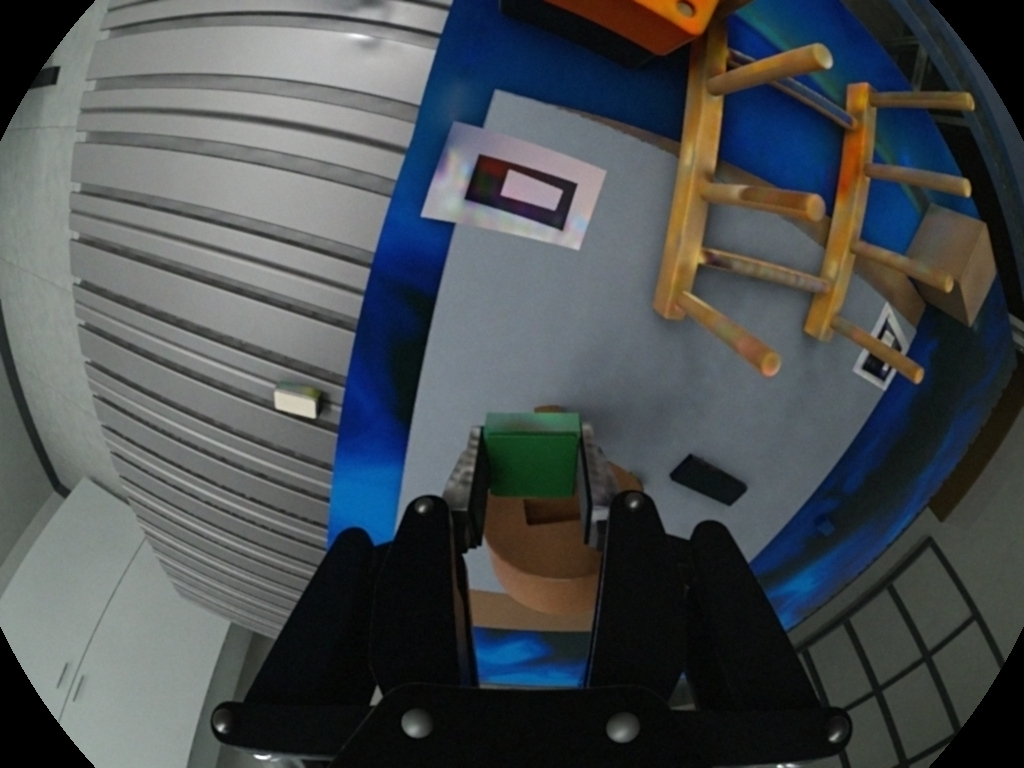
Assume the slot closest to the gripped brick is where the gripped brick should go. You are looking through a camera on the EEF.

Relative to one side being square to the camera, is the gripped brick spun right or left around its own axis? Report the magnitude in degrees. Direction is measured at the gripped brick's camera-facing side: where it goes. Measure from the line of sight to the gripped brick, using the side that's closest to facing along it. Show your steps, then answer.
Across its leading end, its midline runs from [490, 487] to [573, 488]
Square to the camera, that would run from [490, 488] to [573, 488]
So it's rolled about 1° left
=> 1° left

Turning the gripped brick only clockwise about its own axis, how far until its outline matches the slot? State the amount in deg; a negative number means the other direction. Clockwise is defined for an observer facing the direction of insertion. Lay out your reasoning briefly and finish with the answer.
Across its leading end, its midline runs from [490, 487] to [573, 488]
Matched to the slot, that would run from [490, 490] to [573, 485]
So it's rolled about 6° clockwise
=> -6

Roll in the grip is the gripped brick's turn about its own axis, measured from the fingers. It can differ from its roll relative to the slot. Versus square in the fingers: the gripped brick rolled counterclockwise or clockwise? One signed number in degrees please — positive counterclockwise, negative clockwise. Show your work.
Across its leading end, its midline runs from [490, 487] to [573, 488]
Square in the fingers, that would run from [490, 488] to [573, 488]
So it's rolled about 1° clockwise
=> -1

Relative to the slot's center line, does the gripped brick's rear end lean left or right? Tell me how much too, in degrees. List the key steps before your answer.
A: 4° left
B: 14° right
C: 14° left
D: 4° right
Leading end at [532, 488]
30 mm back along its center line: [532, 427]
If it were straight, that would be at [525, 426]
The difference has a component of 6.9 px right
At about 3.01 px/mm, that's 6.9 / 3.01 = 2.3 mm
Its rear end leans asin(2.3 / 30) = 4° that way, so its leading end points left
=> D

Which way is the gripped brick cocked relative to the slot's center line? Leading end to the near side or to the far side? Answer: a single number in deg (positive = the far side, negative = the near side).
1

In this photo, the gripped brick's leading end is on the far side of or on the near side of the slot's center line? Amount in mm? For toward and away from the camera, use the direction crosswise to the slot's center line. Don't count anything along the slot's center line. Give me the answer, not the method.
9.0 mm to the near side

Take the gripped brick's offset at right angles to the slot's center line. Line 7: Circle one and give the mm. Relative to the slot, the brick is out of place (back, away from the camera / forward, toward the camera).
Forward, toward the camera, 9.0 mm
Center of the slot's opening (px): [564, 507]
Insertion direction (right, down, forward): [0.11, 0.85, 0.52]
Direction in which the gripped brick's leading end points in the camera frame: [0.03, 0.85, 0.53]
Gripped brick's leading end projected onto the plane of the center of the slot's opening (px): [536, 525]
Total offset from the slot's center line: 15.5 mm
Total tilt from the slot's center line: 4°
